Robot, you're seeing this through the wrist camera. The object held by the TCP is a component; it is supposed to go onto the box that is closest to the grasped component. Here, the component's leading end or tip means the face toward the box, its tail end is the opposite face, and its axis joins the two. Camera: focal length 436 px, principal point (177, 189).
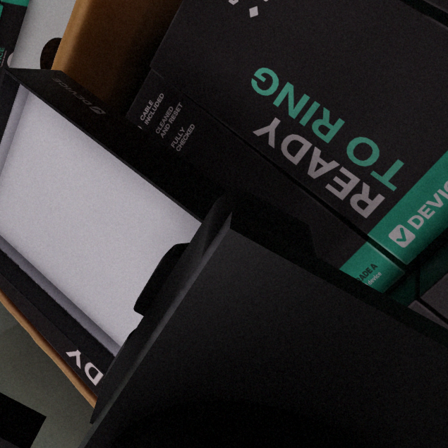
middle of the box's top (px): (219, 220)
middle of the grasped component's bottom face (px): (157, 249)
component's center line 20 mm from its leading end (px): (136, 262)
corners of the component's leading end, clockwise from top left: (60, 69), (384, 305), (257, 437), (7, 212)
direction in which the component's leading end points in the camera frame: [0.46, -0.20, 0.87]
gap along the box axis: 0.072 m
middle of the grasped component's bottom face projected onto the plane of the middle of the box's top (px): (214, 215)
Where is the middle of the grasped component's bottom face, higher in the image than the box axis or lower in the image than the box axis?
higher
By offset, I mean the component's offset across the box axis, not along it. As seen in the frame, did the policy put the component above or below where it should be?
Above
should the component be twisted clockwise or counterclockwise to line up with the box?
clockwise
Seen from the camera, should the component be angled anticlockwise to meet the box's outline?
No
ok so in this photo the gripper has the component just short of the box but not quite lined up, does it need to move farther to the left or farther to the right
farther to the right
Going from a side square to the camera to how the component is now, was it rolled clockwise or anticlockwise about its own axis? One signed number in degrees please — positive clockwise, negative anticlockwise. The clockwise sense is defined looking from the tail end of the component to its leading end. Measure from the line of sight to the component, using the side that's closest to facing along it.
-22
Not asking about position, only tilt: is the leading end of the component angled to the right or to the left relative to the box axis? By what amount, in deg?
2° left
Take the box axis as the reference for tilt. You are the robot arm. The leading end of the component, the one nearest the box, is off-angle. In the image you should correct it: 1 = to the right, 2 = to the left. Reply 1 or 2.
1
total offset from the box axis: 0.005 m
